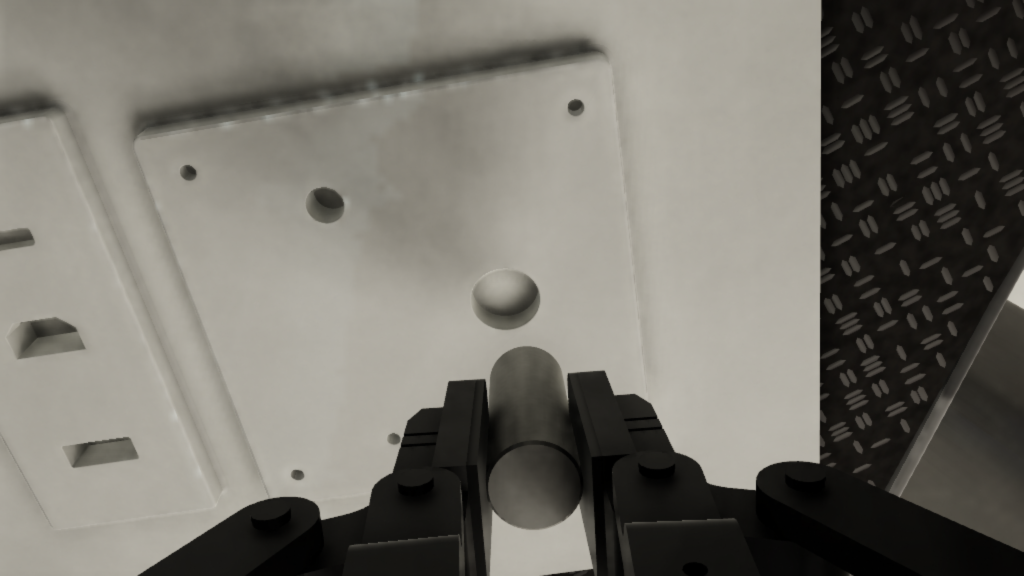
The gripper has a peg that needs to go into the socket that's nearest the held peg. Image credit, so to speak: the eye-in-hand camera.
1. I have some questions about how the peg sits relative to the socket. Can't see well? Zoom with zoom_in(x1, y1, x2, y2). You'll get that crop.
zoom_in(250, 126, 700, 576)
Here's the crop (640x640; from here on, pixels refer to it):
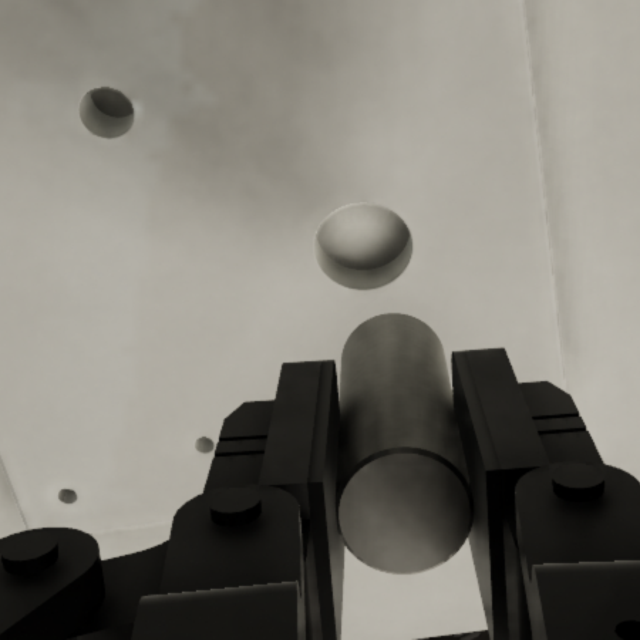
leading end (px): [393, 361]
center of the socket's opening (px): [363, 247]
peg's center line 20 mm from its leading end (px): [397, 412]
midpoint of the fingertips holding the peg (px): [399, 446]
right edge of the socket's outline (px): [412, 246]
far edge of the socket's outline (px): [364, 289]
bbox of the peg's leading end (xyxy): [341, 312, 444, 409]
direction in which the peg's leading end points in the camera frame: [-0.01, -0.25, 0.97]
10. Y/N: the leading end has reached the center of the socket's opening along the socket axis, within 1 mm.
no
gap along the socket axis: 30.6 mm
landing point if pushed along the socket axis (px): [388, 265]
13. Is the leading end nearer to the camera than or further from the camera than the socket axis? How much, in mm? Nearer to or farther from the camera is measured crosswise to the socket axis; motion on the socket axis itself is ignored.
3.8 mm further
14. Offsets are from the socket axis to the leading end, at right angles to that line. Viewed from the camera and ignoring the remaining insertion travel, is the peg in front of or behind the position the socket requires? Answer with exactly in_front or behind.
behind
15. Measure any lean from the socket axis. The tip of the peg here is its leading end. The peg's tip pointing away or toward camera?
away
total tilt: 13°
